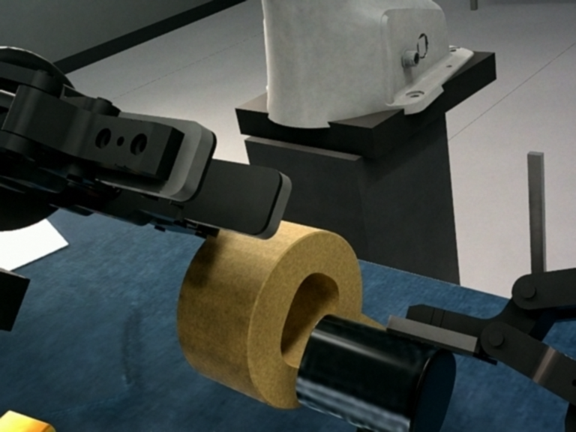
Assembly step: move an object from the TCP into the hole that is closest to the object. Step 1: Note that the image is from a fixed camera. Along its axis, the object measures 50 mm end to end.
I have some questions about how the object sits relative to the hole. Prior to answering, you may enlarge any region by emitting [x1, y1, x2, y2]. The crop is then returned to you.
[190, 122, 500, 432]
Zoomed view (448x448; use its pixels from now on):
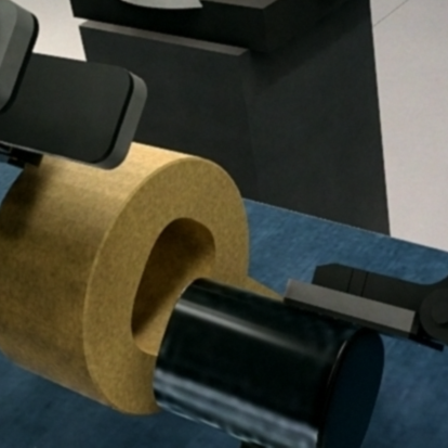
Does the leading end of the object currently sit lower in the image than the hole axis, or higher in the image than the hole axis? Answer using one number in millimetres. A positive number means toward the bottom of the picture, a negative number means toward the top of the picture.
13.5
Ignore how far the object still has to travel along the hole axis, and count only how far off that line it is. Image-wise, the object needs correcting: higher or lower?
Higher
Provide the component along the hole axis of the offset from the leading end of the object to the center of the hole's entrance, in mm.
10.5
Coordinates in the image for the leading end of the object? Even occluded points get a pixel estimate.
(191, 344)
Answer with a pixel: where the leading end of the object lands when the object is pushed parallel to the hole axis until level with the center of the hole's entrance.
(162, 333)
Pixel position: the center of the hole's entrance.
(175, 287)
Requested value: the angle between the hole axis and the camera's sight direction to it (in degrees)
55
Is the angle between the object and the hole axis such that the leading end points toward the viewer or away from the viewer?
Toward
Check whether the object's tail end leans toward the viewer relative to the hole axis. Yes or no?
No
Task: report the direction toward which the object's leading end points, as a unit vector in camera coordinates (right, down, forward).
[-0.79, -0.17, 0.59]
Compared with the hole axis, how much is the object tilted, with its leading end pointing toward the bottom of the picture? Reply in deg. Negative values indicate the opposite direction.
1
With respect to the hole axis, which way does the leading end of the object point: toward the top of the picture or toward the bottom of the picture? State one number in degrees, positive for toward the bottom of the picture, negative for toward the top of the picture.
1
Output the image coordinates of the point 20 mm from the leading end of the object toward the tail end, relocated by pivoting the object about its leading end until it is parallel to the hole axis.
(251, 366)
